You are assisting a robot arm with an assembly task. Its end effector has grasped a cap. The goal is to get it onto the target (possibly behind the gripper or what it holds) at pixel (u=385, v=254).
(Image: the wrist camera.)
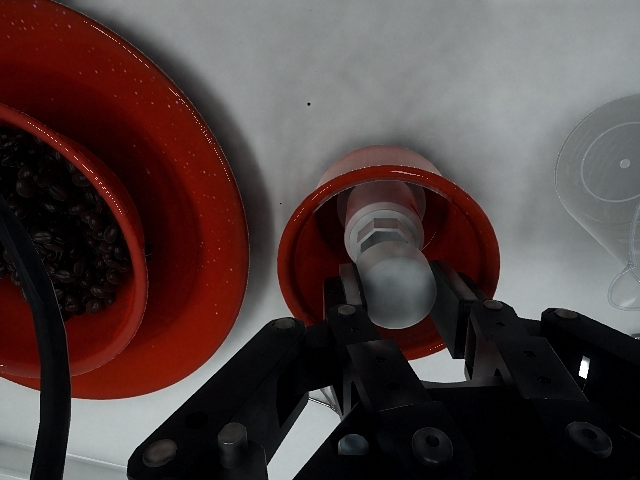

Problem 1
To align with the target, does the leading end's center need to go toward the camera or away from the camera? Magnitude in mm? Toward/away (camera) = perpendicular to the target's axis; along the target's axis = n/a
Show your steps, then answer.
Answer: Leading end at (390, 278), target at (385, 254)
Gap along the axis ≈ 16.9 mm
Pushed straight on, it lands at (388, 259)
Its miss has a component of 5.0 px away from the camera
Scale that way ≈ 2.06 px/mm
Offset = 5.0 / 2.06 = 2.4 mm
Answer: 2.4 mm toward

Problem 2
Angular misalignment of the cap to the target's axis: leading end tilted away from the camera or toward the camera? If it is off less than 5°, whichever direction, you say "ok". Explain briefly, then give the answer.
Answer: Leading end at (390, 278)
10 mm back along its center line: (395, 289)
If it were straight, that would be at (391, 290)
The difference has a component of 0.7 px toward the camera
At about 2.3 px/mm, that's 0.7 / 2.3 = 0.3 mm
Its back end leans asin(0.3 / 10) = 2° that way, so its leading end points away from the camera
Answer: ok

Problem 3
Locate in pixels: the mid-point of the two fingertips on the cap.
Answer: (389, 284)

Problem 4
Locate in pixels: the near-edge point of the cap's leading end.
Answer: (386, 241)

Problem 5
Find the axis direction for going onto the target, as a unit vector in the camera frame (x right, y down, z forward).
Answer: [0.10, -0.40, 0.91]

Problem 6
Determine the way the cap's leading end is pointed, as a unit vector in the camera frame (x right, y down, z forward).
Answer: [-0.03, -0.35, 0.94]

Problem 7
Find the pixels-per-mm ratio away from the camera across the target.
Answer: 2.1

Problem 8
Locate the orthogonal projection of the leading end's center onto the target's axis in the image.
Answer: (387, 272)
